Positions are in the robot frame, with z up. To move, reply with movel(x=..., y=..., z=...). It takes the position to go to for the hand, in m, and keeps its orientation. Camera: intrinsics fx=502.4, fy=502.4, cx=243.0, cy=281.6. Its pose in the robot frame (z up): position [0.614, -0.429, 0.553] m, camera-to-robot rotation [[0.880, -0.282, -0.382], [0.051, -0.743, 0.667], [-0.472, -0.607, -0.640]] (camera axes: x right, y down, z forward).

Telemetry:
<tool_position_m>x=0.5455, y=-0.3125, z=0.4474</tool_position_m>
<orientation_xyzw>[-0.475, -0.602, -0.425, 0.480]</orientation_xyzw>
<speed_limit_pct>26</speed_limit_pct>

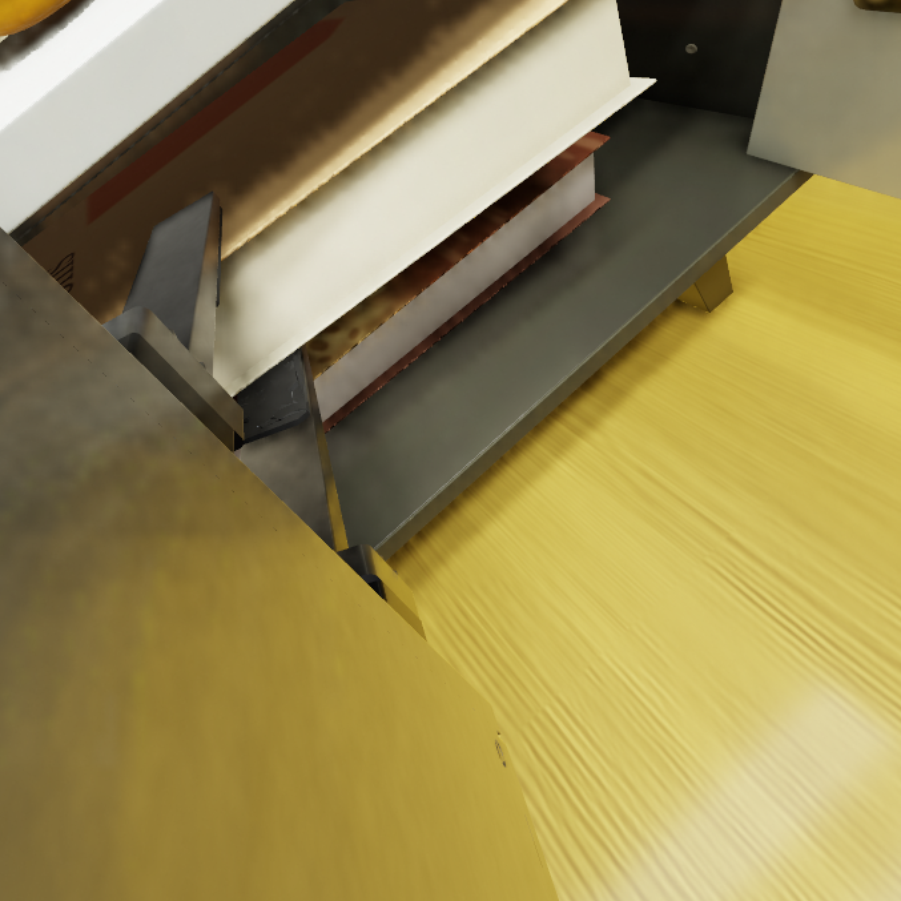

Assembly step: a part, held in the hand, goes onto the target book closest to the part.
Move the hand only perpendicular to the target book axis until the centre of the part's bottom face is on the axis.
movel(x=0.5381, y=-0.2763, z=0.4474)

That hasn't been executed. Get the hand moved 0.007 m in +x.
movel(x=0.5525, y=-0.3125, z=0.4474)
